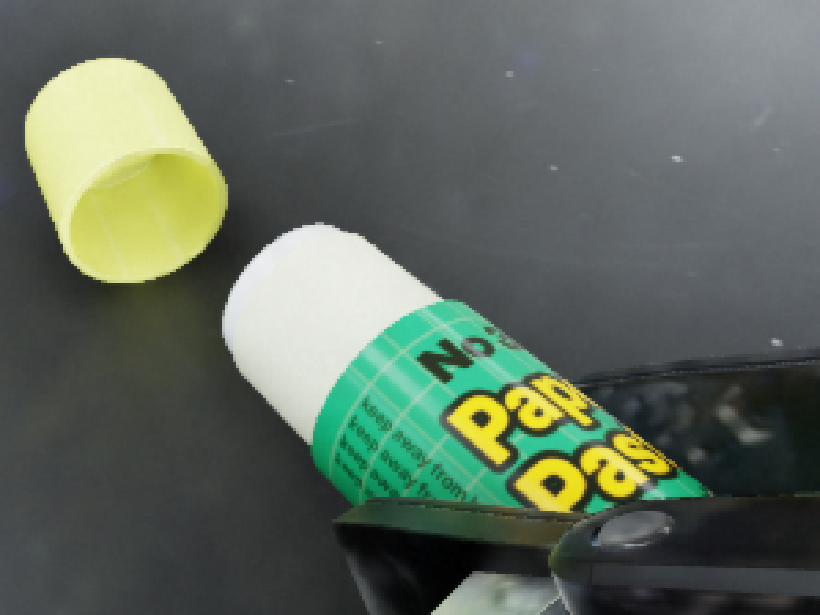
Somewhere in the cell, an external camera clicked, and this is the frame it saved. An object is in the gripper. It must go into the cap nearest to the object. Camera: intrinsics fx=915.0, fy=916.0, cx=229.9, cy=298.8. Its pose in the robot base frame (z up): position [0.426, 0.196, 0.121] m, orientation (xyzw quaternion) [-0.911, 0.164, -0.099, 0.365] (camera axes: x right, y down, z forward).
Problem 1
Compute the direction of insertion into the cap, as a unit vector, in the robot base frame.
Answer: [0.00, 1.00, 0.00]
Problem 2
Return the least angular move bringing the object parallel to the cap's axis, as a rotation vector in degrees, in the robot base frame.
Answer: [6, 0, -12]
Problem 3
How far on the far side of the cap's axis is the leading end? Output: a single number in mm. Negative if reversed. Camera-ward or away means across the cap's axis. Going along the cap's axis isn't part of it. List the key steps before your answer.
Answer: Leading end at (287, 293), cap at (146, 219)
Gap along the axis ≈ 30.9 mm
Pushed straight in, it lands at (214, 171)
Its miss has a component of 8.7 px to the near side
Scale that way ≈ 4.18 px/mm
Offset = 8.7 / 4.18 = 2.1 mm
Answer: -2.1
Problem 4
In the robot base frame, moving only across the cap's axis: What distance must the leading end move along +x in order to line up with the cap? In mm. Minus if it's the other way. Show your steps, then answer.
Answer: Move right ≈ -14.3 mm, along [0.92, 0.00, 0.39]
Move to the far side ≈ 2.1 mm, along [0.39, 0.00, -0.92]
x: -14.3 × 0.92 + 2.1 × 0.39 = -12.3 mm
Answer: -12.3
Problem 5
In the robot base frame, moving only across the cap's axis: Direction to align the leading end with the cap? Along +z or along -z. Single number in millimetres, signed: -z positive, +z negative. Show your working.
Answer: Move right ≈ -14.3 mm, along [0.92, 0.00, 0.39]
Move to the far side ≈ 2.1 mm, along [0.39, 0.00, -0.92]
z: -14.3 × 0.39 + 2.1 × -0.92 = -7.5 mm
Answer: 7.5
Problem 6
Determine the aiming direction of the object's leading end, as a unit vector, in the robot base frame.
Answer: [-0.21, 0.97, -0.09]
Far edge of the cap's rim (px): (174, 265)
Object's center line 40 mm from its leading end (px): (481, 467)
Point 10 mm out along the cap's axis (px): (165, 256)
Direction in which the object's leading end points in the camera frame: [-0.56, -0.55, 0.62]
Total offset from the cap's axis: 14.4 mm
